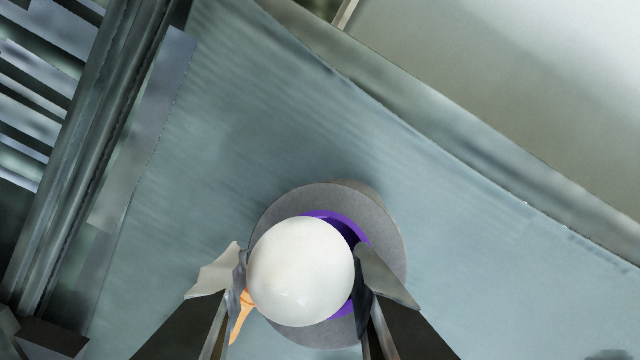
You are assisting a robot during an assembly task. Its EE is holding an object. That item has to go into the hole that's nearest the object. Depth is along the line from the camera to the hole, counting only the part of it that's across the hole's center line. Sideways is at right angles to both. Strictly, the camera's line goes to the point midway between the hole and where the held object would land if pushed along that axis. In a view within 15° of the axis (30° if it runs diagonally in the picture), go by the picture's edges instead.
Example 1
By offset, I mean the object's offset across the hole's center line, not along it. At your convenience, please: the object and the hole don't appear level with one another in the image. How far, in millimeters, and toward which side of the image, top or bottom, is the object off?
Toward the top, 1.1 mm

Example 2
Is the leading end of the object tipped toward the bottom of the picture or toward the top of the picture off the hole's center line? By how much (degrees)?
Up, 3°

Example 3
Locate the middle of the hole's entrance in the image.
(321, 263)

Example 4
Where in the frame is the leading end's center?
(305, 267)

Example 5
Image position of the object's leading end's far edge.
(261, 285)

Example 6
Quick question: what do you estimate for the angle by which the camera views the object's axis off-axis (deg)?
19°

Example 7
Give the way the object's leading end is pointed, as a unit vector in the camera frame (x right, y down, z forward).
[0.24, 0.08, 0.97]

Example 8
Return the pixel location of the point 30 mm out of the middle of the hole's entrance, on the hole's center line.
(300, 272)

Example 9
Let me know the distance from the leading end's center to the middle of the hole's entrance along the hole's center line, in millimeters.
16.4 mm

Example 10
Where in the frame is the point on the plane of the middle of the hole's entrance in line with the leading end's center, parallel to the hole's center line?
(316, 262)
